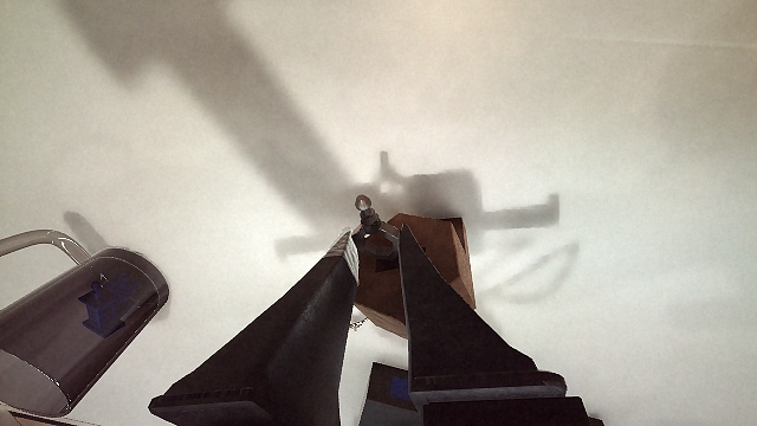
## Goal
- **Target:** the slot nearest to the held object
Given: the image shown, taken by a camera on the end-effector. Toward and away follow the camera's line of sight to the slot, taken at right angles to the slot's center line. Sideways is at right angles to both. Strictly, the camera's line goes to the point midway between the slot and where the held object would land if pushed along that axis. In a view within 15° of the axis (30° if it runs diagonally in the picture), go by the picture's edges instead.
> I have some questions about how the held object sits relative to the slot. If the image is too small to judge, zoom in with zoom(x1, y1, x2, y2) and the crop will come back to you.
zoom(310, 190, 450, 330)
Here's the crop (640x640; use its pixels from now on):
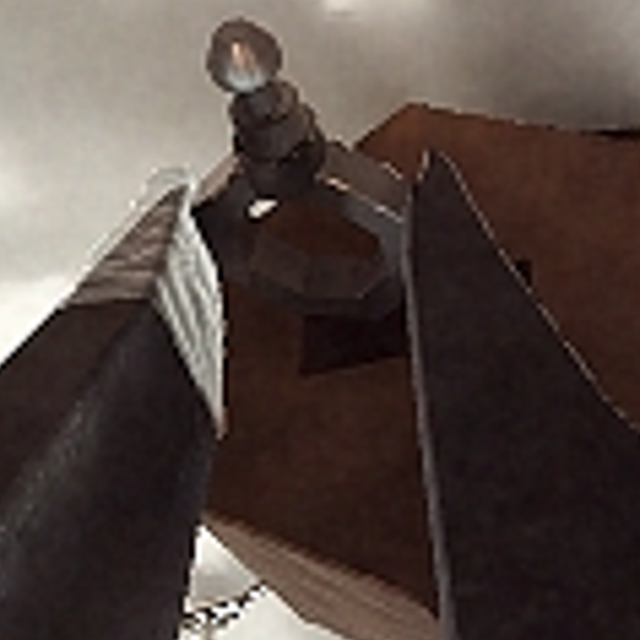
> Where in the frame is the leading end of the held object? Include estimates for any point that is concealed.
(344, 298)
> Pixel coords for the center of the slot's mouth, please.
(413, 318)
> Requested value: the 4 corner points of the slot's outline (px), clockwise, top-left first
(302, 312), (529, 256), (535, 325), (299, 379)
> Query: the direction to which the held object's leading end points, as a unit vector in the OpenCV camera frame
[0.26, 0.67, 0.70]
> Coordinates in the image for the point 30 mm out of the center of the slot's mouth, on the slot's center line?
(283, 133)
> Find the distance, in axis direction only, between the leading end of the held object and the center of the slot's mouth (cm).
0.7 cm
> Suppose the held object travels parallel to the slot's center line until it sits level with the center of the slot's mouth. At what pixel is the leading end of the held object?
(373, 337)
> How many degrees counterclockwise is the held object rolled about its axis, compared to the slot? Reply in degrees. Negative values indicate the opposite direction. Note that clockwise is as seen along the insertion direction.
-13
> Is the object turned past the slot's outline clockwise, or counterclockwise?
clockwise
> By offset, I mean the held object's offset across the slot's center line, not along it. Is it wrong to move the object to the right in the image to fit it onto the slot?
No
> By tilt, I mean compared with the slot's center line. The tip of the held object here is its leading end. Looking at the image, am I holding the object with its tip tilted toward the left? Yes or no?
Yes
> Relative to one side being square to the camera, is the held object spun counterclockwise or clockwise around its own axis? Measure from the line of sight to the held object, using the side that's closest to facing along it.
Clockwise
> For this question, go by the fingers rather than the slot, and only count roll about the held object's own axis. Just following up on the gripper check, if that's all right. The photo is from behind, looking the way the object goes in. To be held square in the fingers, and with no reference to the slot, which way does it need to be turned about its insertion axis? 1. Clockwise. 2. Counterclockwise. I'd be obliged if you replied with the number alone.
2
